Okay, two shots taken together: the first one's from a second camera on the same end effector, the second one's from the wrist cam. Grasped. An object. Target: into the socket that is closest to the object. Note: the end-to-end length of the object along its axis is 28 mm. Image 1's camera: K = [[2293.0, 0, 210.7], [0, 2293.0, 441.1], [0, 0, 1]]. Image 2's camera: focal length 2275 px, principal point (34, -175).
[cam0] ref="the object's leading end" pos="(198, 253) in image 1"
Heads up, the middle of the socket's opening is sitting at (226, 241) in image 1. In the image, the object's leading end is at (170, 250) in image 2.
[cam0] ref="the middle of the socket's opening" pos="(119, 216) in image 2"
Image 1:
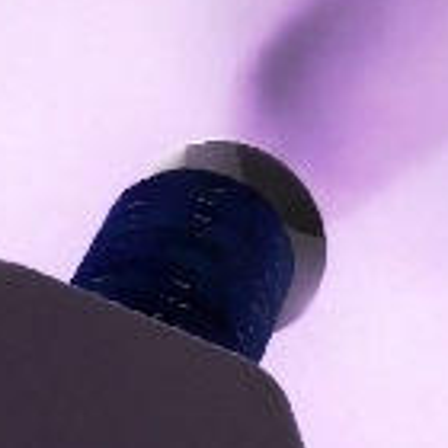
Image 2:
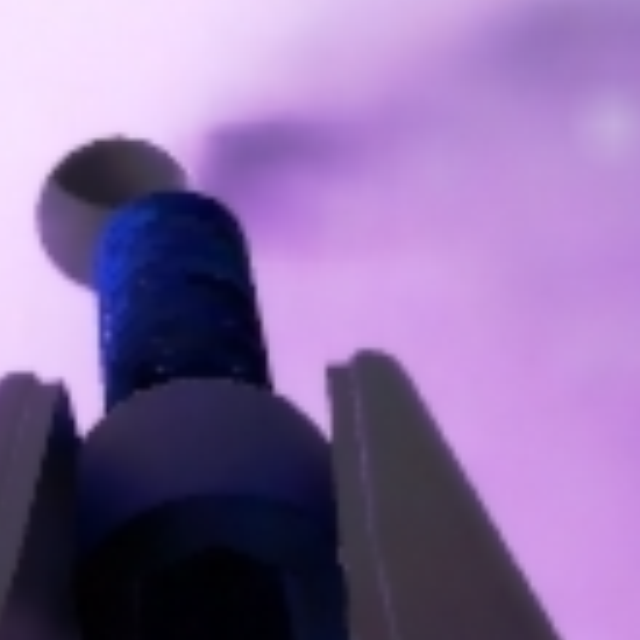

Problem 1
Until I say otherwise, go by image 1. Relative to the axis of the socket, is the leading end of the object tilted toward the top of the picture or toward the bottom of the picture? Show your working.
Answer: Leading end at (198, 253)
10 mm back along its center line: (139, 377)
If it were straight, that would be at (102, 342)
The difference has a component of 32.1 px toward the bottom of the picture
At about 25.17 px/mm, that's 32.1 / 25.17 = 1.3 mm
Its back end leans asin(1.3 / 10) = 7° that way, so its leading end points toward the top of the picture
So: Up
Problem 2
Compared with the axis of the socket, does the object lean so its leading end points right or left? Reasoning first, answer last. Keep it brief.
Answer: Leading end at (198, 253)
10 mm back along its center line: (139, 377)
If it were straight, that would be at (102, 342)
The difference has a component of 35.3 px right
At about 25.52 px/mm, that's 35.3 / 25.52 = 1.4 mm
Its back end leans asin(1.4 / 10) = 8° that way, so its leading end points left
So: Left
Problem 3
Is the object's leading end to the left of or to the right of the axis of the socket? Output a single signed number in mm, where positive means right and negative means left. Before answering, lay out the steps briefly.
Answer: Leading end at (198, 253), socket at (226, 241)
Gap along the axis ≈ 7.1 mm
Pushed straight in, it lands at (256, 199)
Its miss has a component of 30.1 px right
Scale that way ≈ 21.97 px/mm
Offset = 30.1 / 21.97 = 1.4 mm
So: +1.4
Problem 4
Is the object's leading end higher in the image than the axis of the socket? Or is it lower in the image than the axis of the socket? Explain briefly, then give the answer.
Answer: Leading end at (198, 253), socket at (226, 241)
Gap along the axis ≈ 7.1 mm
Pushed straight in, it lands at (256, 199)
Its miss has a component of 46.2 px toward the top of the picture
Scale that way ≈ 21.93 px/mm
Offset = 46.2 / 21.93 = 2.1 mm
So: Higher
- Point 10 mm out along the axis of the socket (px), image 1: (140, 322)
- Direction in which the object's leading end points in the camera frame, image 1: [0.21, -0.52, 0.82]
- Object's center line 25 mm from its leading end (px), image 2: (211, 572)
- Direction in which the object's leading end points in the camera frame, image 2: [-0.01, -0.36, 0.93]
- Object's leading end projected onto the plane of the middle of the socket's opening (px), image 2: (163, 204)
